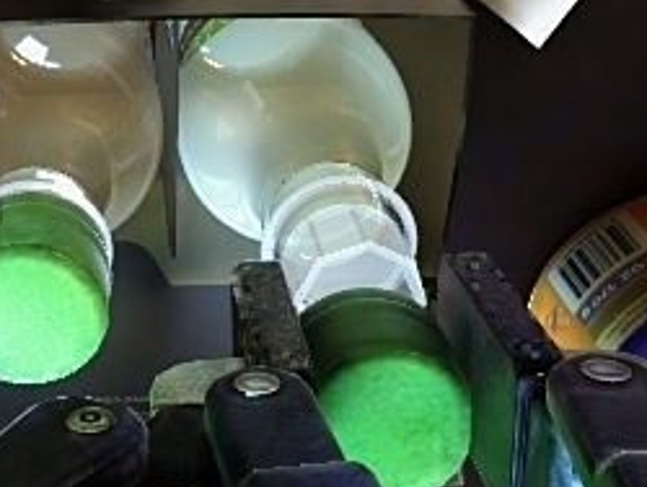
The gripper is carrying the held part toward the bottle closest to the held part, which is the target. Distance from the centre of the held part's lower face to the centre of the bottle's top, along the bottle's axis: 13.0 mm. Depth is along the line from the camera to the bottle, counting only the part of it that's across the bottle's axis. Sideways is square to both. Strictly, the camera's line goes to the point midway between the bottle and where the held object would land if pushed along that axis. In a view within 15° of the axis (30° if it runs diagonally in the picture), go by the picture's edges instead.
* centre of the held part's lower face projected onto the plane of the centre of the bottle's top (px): x=344, y=321
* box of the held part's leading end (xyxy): [272, 286, 449, 446]

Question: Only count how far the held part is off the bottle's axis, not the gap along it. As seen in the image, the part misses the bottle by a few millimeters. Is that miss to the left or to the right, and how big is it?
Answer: To the left, 3.4 mm
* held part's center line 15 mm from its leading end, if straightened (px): x=383, y=431
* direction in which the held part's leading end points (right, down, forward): [-0.01, -0.31, 0.95]
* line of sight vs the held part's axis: 28.8°
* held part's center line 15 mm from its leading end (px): x=380, y=419
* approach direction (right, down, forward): [-0.04, -0.42, 0.91]
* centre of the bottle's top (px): x=360, y=300

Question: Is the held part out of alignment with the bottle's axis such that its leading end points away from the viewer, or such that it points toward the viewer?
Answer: away

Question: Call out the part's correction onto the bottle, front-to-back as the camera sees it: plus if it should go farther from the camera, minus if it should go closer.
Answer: -2.6 mm

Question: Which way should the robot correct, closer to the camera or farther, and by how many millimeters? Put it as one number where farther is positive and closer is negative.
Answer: -2.6 mm
